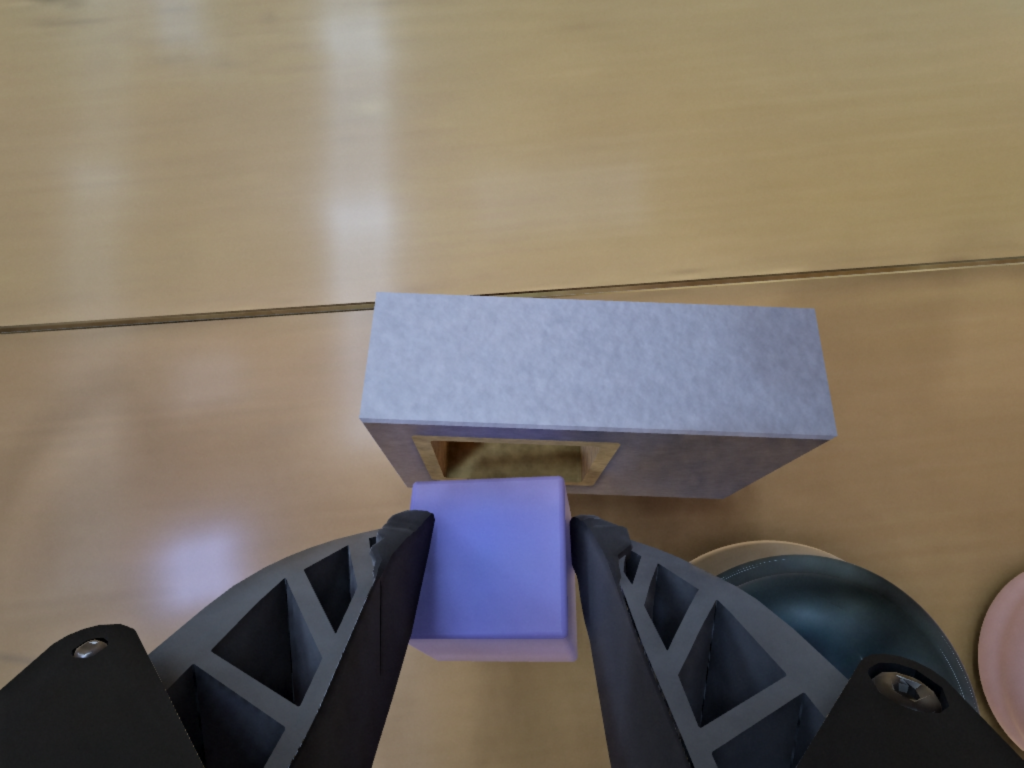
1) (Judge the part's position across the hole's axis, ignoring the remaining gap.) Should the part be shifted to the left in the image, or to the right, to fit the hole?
It should be shifted to the right.

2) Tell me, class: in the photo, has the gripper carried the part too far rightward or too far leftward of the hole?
It has carried it too far leftward.

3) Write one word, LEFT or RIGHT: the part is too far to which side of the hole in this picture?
LEFT

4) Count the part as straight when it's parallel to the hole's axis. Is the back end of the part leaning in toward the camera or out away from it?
toward

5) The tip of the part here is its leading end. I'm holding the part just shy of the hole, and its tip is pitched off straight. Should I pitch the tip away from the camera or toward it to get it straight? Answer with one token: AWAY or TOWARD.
TOWARD

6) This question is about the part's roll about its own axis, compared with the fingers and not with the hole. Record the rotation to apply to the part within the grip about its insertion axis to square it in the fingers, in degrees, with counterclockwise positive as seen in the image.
-10°

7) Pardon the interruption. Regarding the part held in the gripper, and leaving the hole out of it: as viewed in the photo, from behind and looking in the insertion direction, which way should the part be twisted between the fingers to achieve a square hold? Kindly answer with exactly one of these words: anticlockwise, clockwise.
clockwise

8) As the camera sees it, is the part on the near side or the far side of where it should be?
the far side

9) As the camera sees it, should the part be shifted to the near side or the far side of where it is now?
the near side

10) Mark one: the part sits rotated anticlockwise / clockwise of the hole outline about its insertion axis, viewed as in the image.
anticlockwise

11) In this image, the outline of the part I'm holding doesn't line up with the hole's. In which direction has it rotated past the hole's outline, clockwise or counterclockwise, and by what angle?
Counterclockwise, 10°.
